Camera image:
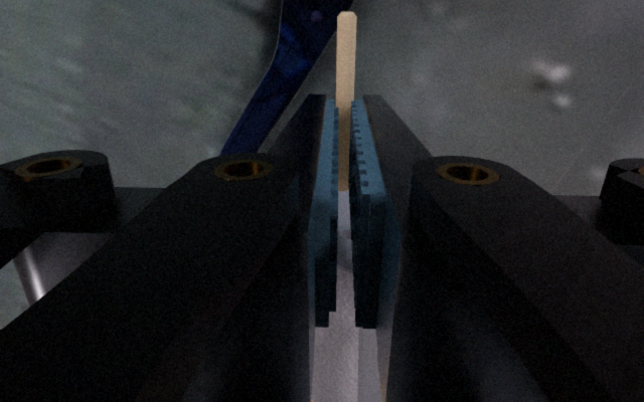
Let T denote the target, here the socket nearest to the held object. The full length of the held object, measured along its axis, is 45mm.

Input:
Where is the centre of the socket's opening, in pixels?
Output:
(351, 234)
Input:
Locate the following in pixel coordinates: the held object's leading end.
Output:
(342, 189)
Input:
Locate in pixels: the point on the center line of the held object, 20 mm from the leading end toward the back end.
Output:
(344, 118)
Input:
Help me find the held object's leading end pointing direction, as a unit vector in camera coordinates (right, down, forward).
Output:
[0.00, 0.90, 0.44]
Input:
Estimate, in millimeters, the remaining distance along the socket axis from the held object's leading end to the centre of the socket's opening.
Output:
13.6 mm
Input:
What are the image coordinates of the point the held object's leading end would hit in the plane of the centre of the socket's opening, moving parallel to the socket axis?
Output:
(342, 234)
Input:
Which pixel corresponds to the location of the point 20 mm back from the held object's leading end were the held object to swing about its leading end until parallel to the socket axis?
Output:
(342, 116)
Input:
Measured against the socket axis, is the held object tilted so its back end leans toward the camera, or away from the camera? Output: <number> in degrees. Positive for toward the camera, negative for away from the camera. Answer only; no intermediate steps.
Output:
5.0
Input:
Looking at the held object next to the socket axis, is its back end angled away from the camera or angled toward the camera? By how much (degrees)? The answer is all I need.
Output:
Toward, 5.0°
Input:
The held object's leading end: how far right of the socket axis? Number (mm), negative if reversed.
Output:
-2.7
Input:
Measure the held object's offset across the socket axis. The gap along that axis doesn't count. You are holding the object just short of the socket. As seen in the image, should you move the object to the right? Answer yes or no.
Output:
Yes
